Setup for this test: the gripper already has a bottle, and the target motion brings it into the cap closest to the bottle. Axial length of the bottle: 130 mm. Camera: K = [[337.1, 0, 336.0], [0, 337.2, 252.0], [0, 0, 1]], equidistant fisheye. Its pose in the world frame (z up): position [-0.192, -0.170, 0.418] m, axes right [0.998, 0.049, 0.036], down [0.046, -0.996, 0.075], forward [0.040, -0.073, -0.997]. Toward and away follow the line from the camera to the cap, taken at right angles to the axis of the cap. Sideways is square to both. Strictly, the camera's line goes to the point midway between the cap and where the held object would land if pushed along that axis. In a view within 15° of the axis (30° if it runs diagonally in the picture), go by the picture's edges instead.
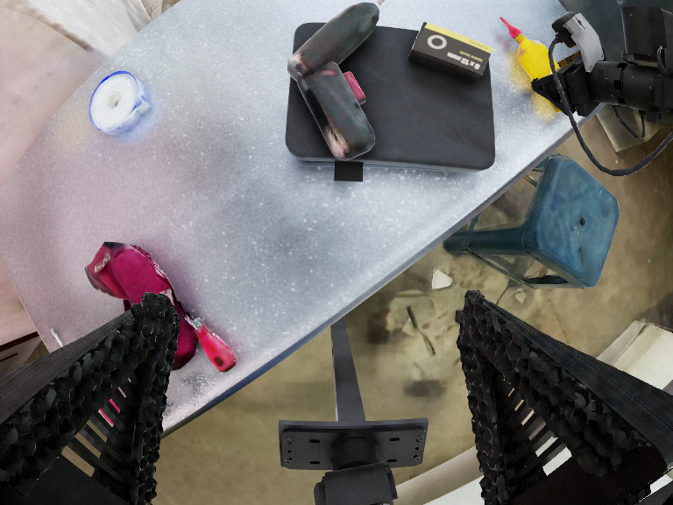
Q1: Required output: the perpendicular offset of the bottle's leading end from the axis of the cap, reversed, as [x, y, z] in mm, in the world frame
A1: [2.4, 2.4, -3.0]
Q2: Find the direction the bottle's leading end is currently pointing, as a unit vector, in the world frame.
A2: [-0.65, 0.76, 0.03]
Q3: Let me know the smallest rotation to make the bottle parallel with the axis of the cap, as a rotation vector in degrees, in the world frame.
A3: [-1, -1, 3]
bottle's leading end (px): [518, 36]
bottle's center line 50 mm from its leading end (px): [538, 62]
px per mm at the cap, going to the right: 0.6
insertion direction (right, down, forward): [-0.65, -0.75, -0.09]
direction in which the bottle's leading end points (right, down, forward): [-0.61, -0.78, -0.11]
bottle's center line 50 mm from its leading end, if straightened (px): [539, 61]
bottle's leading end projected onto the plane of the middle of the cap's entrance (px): [517, 35]
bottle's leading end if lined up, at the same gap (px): [518, 36]
